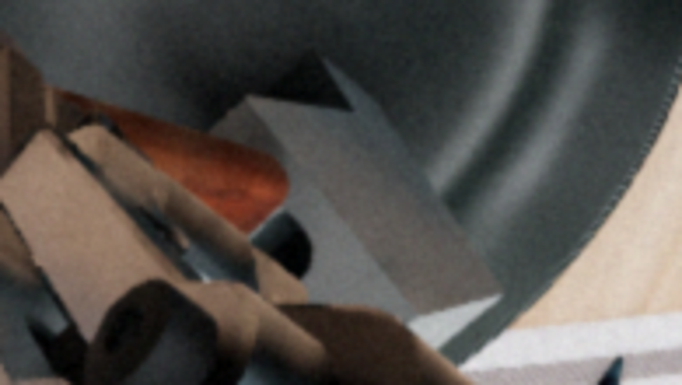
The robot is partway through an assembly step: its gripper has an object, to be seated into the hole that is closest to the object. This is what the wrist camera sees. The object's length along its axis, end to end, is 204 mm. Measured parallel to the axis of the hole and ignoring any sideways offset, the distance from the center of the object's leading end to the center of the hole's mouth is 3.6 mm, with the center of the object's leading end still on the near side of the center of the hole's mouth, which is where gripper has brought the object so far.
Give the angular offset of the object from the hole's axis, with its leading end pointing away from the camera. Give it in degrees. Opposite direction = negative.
-5
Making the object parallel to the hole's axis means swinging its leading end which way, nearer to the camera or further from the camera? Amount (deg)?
Further, 5°
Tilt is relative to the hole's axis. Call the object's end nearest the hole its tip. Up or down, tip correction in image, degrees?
Up 7°
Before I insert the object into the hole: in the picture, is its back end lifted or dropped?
Lifted
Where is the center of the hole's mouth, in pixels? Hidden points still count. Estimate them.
(254, 262)
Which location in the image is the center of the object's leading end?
(245, 199)
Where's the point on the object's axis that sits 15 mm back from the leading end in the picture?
(201, 187)
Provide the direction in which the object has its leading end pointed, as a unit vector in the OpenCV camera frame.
[0.52, 0.20, 0.83]
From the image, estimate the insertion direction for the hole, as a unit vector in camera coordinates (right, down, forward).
[0.45, 0.09, 0.89]
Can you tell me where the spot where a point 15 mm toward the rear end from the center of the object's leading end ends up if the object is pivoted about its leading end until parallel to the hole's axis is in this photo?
(209, 200)
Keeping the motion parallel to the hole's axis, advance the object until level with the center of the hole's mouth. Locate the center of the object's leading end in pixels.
(253, 199)
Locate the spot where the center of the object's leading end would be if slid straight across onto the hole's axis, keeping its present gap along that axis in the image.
(246, 263)
